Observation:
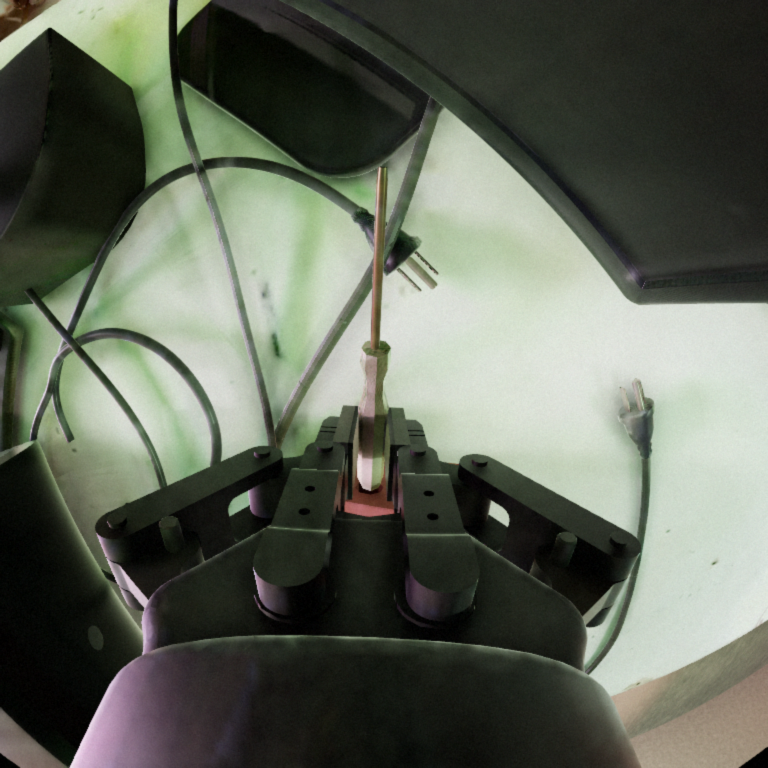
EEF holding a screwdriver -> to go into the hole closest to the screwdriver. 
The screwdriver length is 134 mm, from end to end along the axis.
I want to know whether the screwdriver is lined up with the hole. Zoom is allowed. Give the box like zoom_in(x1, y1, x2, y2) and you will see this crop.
zoom_in(310, 390, 430, 510)
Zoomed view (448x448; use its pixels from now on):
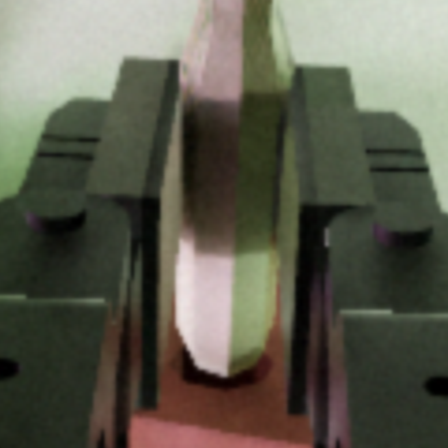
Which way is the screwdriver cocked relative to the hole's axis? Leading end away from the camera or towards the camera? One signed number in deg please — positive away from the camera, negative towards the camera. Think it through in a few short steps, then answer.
If it were straight, the screwdriver would be seen about 64° from end-on
It's seen about 35° from end-on
Its rear end leans 64 - 35 = 29° towards the camera, so its leading end points away from the camera
=> +29
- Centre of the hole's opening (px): [221, 363]
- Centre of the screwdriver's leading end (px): [224, 341]
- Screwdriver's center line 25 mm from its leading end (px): [228, 213]
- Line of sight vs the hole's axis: 63 degrees
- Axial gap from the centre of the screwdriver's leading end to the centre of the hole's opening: 3.1 mm
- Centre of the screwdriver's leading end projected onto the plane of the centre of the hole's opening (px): [224, 363]
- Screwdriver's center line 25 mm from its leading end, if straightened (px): [229, 153]
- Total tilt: 29 degrees
